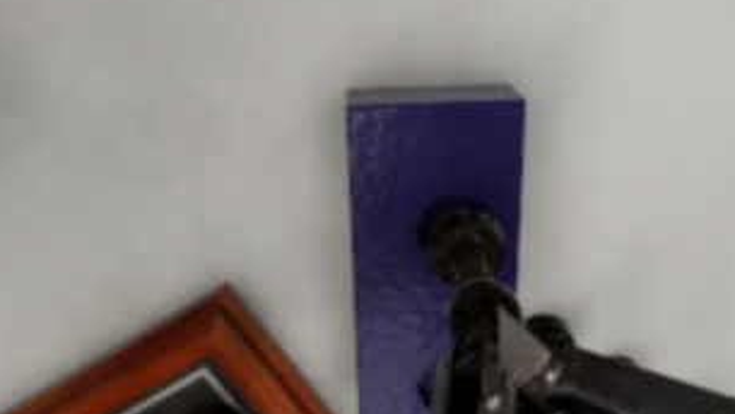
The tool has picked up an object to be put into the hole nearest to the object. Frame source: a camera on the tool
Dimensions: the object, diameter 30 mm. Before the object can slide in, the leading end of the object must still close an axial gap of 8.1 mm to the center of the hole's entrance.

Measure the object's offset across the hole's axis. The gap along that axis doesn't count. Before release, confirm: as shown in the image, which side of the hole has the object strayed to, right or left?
Right

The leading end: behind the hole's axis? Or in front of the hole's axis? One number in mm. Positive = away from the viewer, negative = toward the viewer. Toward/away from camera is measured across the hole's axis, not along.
1.2

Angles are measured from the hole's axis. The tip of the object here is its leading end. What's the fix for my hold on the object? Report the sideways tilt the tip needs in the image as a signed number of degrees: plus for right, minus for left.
-3°

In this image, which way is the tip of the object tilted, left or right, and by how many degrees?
Right, 3 degrees
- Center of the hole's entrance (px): (455, 230)
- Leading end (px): (463, 241)
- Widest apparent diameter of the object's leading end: 78 px
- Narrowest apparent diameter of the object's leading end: 67 px
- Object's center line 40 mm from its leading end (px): (479, 305)
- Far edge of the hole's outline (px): (467, 263)
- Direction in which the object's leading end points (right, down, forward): [-0.03, -0.37, 0.93]
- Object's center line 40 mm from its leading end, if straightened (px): (483, 297)
